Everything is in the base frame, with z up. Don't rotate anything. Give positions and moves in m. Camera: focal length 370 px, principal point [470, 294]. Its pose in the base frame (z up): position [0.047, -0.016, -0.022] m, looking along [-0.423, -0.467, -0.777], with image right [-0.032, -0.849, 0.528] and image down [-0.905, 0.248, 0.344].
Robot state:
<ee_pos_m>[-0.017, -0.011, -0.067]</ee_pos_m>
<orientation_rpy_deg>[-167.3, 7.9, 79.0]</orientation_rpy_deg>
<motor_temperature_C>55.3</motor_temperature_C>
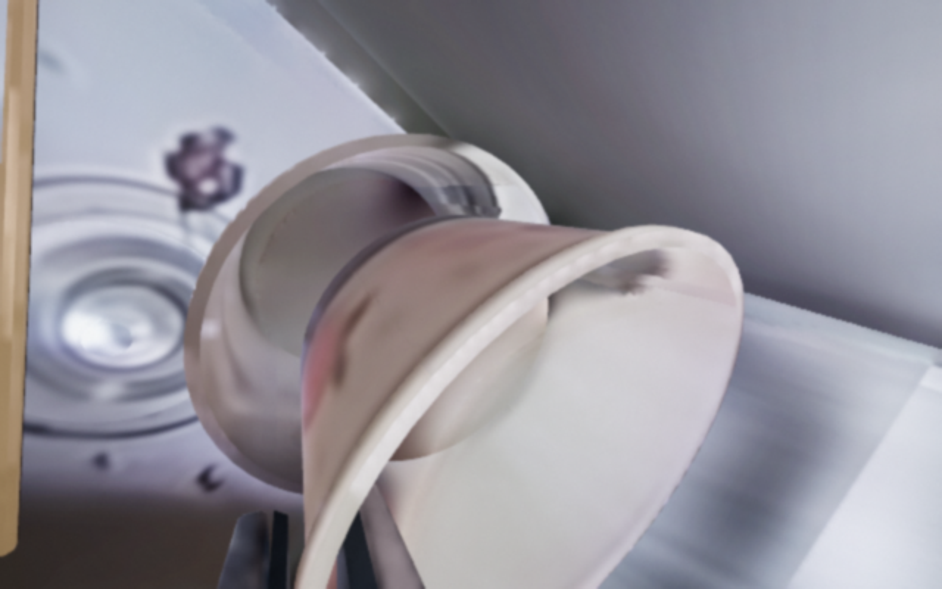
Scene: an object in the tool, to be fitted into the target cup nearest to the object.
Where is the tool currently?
[-0.017, -0.011, -0.067]
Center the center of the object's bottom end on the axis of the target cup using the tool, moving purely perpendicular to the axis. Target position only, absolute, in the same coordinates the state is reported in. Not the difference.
[-0.014, -0.005, -0.067]
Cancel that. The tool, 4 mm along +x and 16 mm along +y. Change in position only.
[0.004, 0.016, 0.000]
